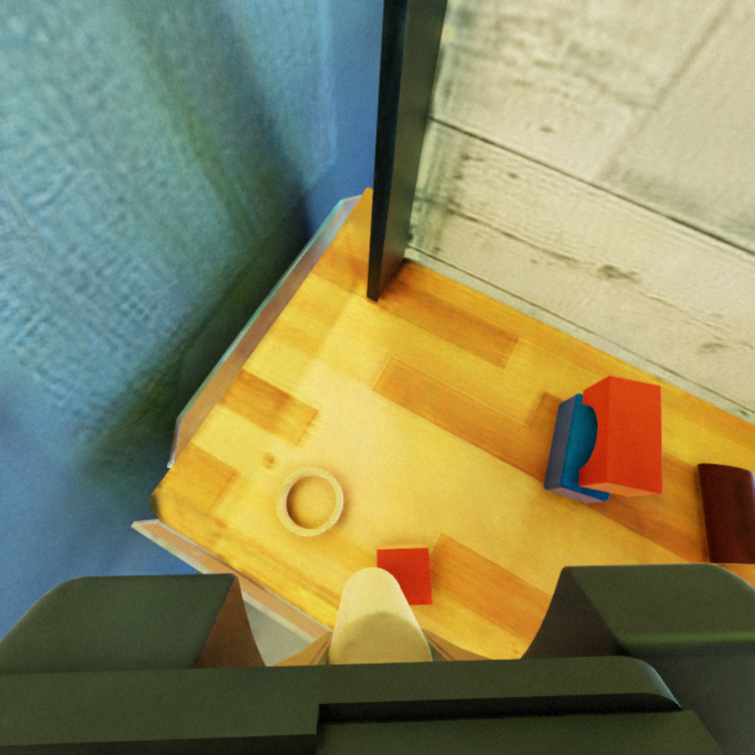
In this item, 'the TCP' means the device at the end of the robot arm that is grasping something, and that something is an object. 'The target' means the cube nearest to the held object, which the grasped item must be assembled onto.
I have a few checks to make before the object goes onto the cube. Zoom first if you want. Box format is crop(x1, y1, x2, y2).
crop(240, 500, 470, 730)
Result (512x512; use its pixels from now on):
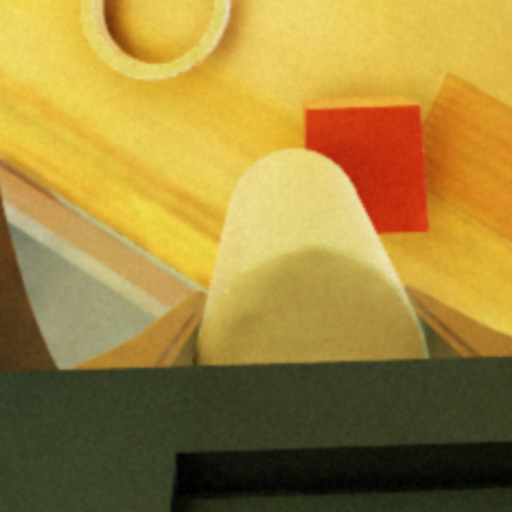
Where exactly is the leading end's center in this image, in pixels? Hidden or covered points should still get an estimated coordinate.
(294, 222)
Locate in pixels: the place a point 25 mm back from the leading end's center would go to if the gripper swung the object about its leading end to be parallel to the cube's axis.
(296, 248)
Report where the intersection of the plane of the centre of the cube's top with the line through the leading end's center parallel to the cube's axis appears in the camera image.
(292, 201)
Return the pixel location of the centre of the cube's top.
(366, 169)
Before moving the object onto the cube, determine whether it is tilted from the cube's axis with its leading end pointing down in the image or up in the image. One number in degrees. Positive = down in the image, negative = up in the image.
-1.0
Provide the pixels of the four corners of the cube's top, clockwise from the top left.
(304, 108), (421, 104), (430, 233), (308, 238)
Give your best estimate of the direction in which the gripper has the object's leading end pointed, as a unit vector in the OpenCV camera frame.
[-0.04, 0.30, 0.95]
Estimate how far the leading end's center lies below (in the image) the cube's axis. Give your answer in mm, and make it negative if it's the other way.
6.8
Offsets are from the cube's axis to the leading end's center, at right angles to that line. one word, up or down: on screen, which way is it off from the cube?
down
